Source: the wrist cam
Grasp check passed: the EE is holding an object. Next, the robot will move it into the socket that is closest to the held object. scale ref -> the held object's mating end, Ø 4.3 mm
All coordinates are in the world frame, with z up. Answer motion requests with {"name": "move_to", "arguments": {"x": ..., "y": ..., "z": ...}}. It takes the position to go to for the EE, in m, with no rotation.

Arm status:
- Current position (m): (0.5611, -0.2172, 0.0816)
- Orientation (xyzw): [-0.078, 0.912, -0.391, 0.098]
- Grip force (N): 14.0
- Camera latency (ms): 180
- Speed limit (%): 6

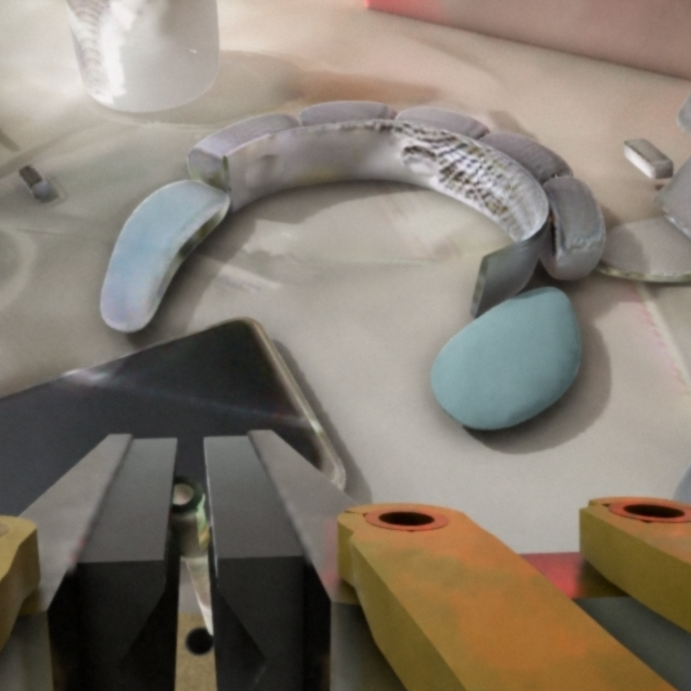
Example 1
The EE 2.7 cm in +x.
{"name": "move_to", "arguments": {"x": 0.5881, "y": -0.2172, "z": 0.0816}}
